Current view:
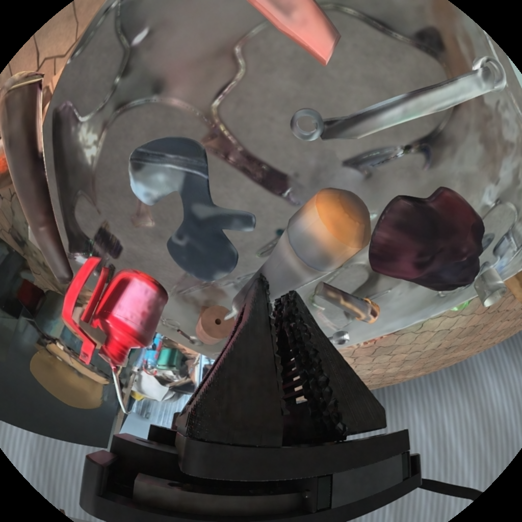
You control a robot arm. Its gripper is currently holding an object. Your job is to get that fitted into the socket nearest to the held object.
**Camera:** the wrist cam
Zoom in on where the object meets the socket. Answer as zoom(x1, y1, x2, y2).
zoom(170, 250, 270, 350)
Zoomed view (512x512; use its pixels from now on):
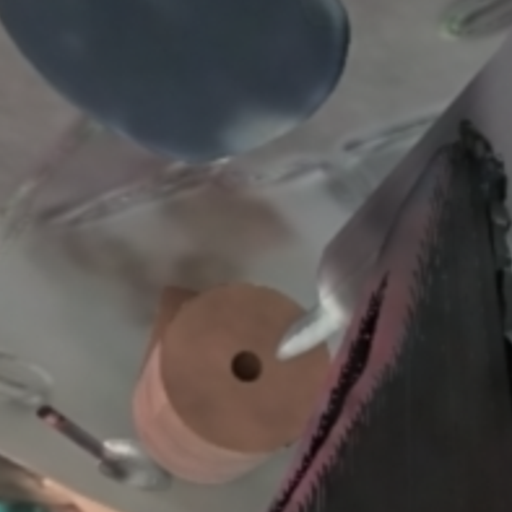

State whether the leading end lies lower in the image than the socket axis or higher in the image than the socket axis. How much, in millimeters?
lower, 0.8 mm

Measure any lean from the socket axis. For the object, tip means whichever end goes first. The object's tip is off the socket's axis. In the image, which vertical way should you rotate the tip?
Down

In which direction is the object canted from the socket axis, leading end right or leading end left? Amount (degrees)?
right, 1°

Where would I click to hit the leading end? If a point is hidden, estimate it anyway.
(281, 353)

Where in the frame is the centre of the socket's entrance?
(246, 366)

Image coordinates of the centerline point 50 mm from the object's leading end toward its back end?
(339, 308)

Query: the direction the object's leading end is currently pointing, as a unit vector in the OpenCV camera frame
[-0.35, 0.40, 0.85]

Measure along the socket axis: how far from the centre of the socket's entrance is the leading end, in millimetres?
19.1 mm

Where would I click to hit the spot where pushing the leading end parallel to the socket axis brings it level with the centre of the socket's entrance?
(262, 372)
